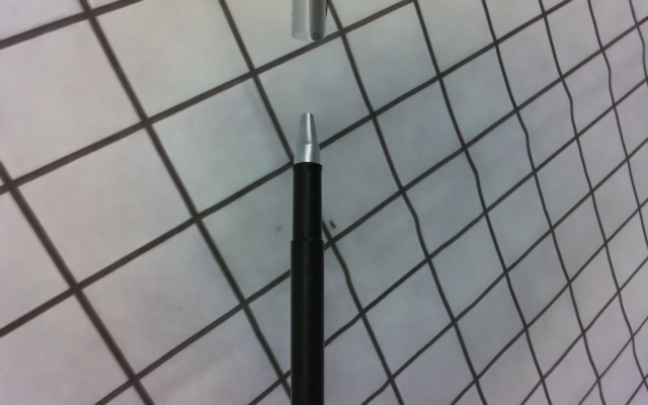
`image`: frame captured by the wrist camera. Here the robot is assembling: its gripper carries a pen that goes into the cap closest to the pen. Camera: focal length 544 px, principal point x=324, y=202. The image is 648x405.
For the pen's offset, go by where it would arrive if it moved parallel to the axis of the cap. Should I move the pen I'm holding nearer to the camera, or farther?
I should move it nearer.

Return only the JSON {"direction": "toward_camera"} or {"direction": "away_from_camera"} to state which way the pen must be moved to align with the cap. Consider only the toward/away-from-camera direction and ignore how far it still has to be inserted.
{"direction": "toward_camera"}

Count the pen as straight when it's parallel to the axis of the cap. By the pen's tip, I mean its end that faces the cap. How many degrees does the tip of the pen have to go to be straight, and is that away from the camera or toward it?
12°, toward the camera

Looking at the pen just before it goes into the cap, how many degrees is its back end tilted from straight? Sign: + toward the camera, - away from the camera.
+12°
